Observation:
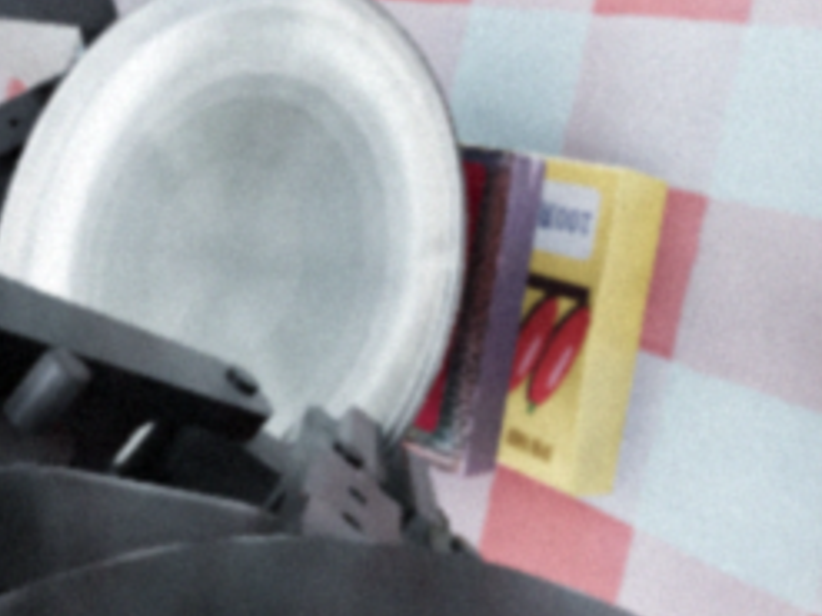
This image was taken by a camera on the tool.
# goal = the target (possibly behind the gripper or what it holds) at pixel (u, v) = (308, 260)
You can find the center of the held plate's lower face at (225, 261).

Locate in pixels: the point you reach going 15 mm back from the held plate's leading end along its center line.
(182, 249)

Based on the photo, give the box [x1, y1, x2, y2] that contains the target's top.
[158, 101, 522, 483]

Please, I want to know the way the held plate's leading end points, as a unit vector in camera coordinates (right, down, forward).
[0.61, 0.26, 0.75]

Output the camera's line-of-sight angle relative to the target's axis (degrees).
45.5 deg

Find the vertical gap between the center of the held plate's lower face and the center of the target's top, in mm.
46.3 mm

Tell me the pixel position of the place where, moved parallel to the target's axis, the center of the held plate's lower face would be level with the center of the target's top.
(358, 268)

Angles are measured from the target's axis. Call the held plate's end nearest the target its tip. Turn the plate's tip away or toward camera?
toward

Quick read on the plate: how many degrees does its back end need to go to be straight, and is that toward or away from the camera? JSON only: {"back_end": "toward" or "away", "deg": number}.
{"back_end": "away", "deg": 8.6}

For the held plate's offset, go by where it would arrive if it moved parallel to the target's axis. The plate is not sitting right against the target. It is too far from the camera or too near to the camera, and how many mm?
Too near to the camera, by 19.2 mm.
